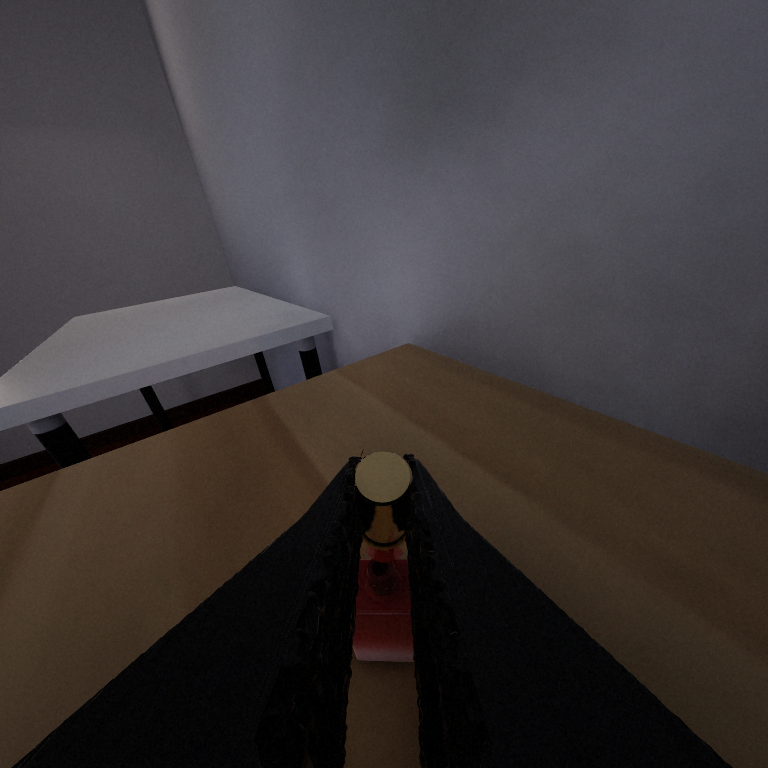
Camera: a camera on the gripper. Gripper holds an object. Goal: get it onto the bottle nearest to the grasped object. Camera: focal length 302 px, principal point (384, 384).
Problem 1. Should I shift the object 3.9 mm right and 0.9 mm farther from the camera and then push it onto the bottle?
No. That move goes the wrong way. Swing the object's upper end 2° left and 19° farther from the camera, pivoting on its leading end. Shift the object 3.9 mm left and 0.9 mm farther from the camera. Then push it straight on.

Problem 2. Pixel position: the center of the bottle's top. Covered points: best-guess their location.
(380, 567)

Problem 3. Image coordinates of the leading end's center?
(385, 535)

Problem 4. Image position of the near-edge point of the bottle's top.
(382, 580)

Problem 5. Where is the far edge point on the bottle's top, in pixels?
(378, 554)

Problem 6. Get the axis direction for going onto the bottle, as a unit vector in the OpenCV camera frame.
[0.12, 0.88, 0.46]

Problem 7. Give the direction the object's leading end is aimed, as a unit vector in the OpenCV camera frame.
[0.02, 0.70, 0.71]

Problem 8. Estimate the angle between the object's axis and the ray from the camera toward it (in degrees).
18°

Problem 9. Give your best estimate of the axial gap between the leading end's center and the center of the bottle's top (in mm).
18.7 mm

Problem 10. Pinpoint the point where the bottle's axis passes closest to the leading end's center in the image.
(373, 535)

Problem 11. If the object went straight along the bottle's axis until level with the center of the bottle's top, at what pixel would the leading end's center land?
(390, 567)

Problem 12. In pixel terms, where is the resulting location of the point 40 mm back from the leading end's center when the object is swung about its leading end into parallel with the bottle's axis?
(369, 446)
